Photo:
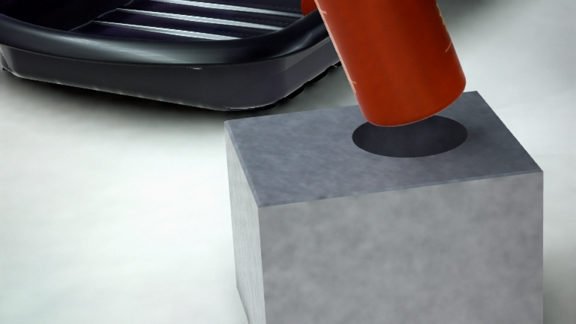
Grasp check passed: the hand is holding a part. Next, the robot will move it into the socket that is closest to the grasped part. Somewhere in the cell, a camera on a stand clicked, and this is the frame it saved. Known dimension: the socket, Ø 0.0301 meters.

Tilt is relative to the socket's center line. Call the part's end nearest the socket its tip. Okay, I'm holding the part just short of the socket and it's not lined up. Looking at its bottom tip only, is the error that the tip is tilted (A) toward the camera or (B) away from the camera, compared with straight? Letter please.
B
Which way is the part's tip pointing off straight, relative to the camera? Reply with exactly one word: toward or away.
away
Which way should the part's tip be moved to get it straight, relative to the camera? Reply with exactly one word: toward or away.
toward
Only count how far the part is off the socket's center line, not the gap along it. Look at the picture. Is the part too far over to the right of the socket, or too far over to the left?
right
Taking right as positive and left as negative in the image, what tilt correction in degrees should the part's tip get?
-18°
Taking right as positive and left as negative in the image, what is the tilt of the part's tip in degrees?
18°
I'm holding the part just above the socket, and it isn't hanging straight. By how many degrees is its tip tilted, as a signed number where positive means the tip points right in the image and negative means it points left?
18°
